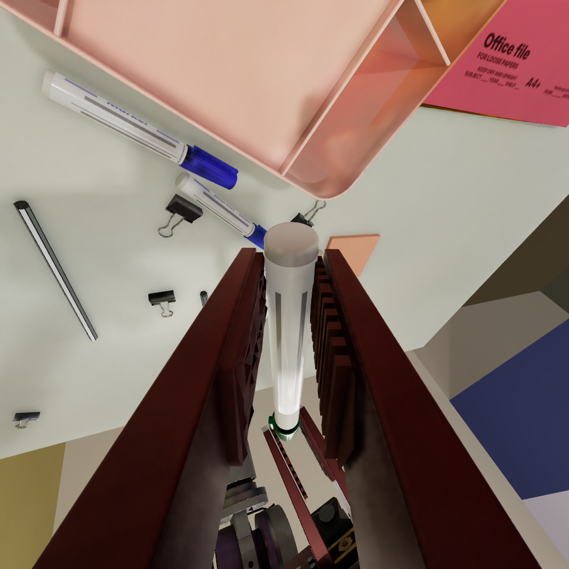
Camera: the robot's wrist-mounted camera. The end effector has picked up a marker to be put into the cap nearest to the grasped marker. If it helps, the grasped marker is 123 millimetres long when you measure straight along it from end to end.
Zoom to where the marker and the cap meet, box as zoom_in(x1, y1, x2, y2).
zoom_in(240, 360, 340, 460)
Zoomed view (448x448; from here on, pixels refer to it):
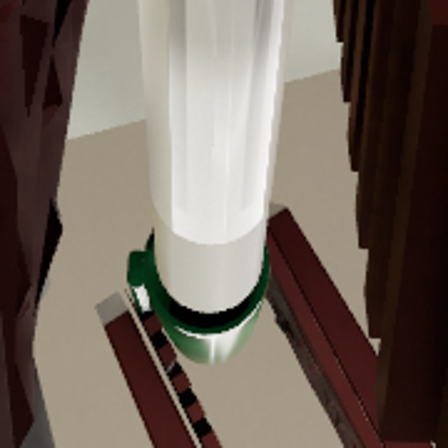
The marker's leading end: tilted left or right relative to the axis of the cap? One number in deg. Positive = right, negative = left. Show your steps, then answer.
Leading end at (209, 256)
50 mm back along its center line: (213, 72)
If it were straight, that would be at (203, 156)
The difference has a component of 11.0 px right
At about 10.69 px/mm, that's 11.0 / 10.69 = 1.0 mm
Its back end leans asin(1.0 / 50) = 1° that way, so its leading end points left
So: -1
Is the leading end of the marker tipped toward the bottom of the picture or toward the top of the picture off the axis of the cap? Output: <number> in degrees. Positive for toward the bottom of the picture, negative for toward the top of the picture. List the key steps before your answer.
Leading end at (209, 256)
50 mm back along its center line: (213, 72)
If it were straight, that would be at (203, 156)
The difference has a component of 85.7 px toward the top of the picture
At about 10.98 px/mm, that's 85.7 / 10.98 = 7.8 mm
Its back end leans asin(7.8 / 50) = 9° that way, so its leading end points toward the bottom of the picture
So: 9
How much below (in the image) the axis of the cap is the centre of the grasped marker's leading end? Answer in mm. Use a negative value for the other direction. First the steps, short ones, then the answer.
Leading end at (209, 256), cap at (205, 263)
Gap along the axis ≈ 1.5 mm
Pushed straight in, it lands at (209, 258)
Its miss has a component of 4.7 px toward the top of the picture
Scale that way ≈ 8.74 px/mm
Offset = 4.7 / 8.74 = 0.5 mm
So: -0.5
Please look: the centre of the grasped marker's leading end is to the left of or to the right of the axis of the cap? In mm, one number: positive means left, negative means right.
-0.4
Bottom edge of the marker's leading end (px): (209, 315)
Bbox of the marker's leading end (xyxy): [155, 201, 262, 315]
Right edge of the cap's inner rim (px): (263, 263)
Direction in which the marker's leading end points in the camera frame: [0.00, 0.70, 0.72]
